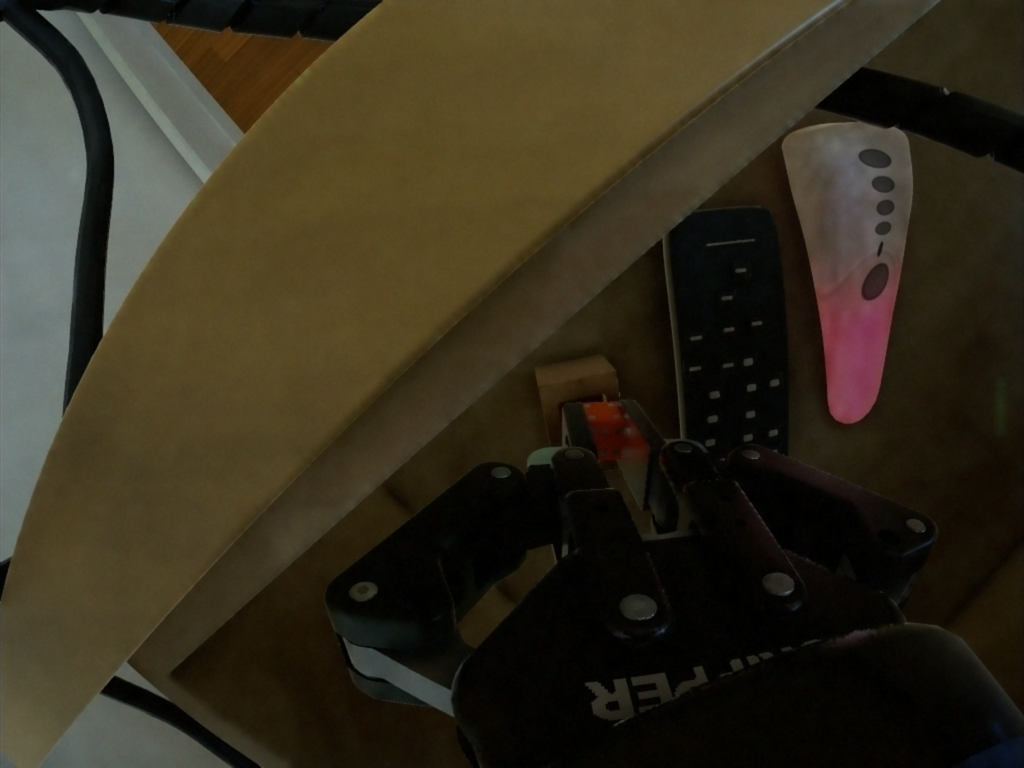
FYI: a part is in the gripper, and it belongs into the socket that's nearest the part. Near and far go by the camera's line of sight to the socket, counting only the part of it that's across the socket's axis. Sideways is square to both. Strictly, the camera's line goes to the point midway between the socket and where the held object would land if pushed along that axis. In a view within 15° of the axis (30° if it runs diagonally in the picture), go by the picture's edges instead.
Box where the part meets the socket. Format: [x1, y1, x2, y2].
[540, 360, 650, 470]
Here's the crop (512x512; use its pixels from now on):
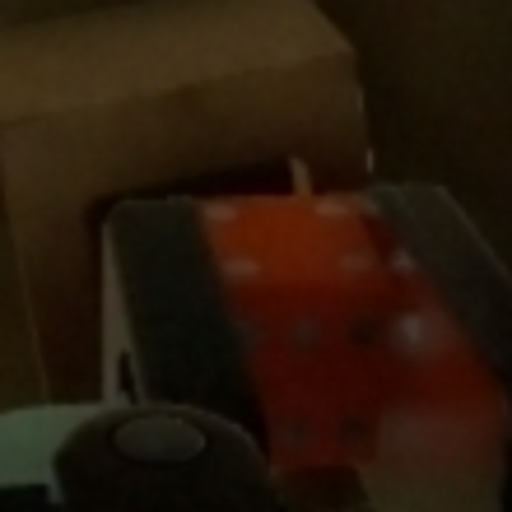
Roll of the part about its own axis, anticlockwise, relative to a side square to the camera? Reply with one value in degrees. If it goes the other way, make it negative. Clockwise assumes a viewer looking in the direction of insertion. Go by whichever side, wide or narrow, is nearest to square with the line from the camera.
-22
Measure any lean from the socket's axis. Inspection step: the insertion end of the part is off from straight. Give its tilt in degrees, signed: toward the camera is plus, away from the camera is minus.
9°
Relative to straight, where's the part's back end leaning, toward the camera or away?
It's leaning away from the camera.
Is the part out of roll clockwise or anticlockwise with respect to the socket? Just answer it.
Clockwise
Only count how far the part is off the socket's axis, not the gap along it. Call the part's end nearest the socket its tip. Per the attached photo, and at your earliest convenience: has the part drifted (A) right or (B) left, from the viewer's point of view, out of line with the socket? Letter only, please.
A
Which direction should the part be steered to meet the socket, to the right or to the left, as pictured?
It should be steered to the left.
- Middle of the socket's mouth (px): x=211, y=283
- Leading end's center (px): x=260, y=280
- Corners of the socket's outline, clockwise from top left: x=79, y=199, x=304, y=152, x=338, y=363, x=119, y=409
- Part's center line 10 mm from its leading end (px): x=286, y=346
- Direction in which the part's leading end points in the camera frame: [-0.04, -0.41, 0.91]
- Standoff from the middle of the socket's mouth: 3.7 mm
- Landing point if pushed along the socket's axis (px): x=252, y=264
